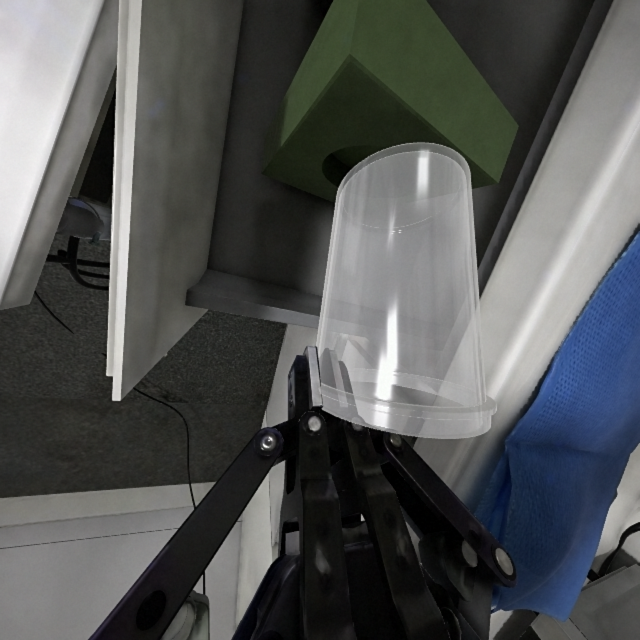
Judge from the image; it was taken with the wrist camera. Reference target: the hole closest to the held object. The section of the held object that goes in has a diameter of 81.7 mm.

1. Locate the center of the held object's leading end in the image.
(396,198)
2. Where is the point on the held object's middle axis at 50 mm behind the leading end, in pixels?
(392,271)
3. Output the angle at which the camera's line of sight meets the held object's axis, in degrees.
54.6°
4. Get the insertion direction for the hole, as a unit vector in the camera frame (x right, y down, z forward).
[0.18, -0.95, -0.24]
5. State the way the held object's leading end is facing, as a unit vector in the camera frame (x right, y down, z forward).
[0.07, -0.99, 0.08]
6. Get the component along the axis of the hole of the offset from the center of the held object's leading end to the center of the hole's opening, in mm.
24.4 mm
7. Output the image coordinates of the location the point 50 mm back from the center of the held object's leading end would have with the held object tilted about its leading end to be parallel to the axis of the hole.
(377,274)
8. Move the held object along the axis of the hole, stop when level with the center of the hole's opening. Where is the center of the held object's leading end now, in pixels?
(406,156)
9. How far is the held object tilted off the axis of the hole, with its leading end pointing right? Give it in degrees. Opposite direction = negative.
-9.4
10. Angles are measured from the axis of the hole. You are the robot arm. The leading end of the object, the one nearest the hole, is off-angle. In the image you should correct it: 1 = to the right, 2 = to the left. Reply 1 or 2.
1
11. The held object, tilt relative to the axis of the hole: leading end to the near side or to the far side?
far side
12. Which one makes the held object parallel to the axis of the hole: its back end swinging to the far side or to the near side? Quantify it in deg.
far side, 17.8°
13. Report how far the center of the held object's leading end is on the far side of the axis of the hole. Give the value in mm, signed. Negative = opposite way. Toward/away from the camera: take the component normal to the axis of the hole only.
-34.9
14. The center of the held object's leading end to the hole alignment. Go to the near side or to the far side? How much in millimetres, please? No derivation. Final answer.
far side, 34.9 mm
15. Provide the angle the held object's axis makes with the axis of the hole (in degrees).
20.1°
